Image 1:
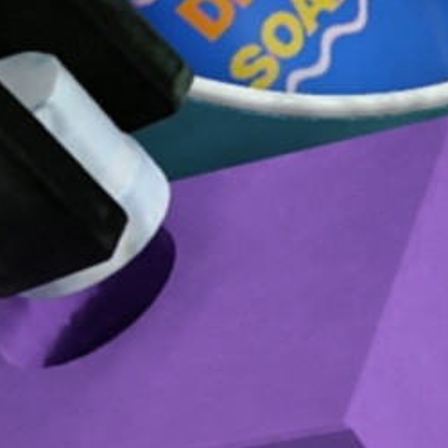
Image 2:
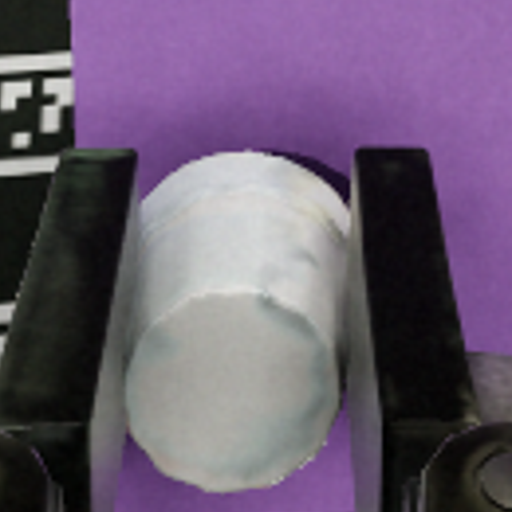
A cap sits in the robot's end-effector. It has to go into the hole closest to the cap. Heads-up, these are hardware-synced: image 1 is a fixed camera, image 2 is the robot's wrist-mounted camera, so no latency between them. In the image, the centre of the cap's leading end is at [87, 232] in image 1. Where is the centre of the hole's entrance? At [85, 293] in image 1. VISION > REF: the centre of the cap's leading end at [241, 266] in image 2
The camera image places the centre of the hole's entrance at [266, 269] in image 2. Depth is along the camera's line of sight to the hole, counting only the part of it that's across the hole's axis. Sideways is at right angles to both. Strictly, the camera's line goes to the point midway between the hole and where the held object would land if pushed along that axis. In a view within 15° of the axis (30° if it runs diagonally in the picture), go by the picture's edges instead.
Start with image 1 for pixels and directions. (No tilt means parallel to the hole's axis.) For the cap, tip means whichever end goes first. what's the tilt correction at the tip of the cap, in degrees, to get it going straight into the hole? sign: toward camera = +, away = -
+2.2°

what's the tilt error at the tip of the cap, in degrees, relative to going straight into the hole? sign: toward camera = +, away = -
-2.2°

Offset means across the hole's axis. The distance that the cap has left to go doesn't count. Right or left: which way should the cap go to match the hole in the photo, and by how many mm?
Left, 5 mm

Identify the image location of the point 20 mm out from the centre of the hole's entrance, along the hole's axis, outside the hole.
[5, 185]

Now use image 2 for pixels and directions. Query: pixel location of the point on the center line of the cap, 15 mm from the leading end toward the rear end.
[236, 340]

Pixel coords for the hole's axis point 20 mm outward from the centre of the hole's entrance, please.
[260, 373]

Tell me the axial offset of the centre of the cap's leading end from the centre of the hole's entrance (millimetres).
8

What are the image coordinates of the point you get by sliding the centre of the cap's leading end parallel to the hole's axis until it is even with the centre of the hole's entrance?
[245, 230]

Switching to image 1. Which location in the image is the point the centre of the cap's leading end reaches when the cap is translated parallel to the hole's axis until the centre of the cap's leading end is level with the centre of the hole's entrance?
[118, 275]

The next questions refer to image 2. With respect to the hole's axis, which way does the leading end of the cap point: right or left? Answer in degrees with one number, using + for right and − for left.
-0.5

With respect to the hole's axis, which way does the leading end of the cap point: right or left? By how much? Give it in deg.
0.5° left

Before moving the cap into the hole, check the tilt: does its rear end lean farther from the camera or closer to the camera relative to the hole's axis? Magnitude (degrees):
2.5° closer
